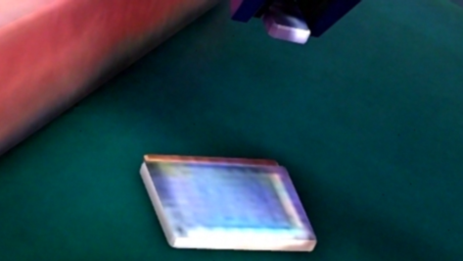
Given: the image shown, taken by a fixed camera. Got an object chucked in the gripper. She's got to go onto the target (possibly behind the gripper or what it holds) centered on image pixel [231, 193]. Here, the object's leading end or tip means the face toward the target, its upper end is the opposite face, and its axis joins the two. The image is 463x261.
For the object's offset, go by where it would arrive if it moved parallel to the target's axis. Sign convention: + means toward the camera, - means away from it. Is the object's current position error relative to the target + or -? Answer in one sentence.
The error is -.

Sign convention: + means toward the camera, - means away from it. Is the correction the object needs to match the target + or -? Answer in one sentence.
The correction is +.

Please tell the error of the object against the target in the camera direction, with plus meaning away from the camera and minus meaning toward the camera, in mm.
+3 mm

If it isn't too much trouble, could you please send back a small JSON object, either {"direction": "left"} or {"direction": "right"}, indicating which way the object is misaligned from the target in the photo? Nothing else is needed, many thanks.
{"direction": "left"}
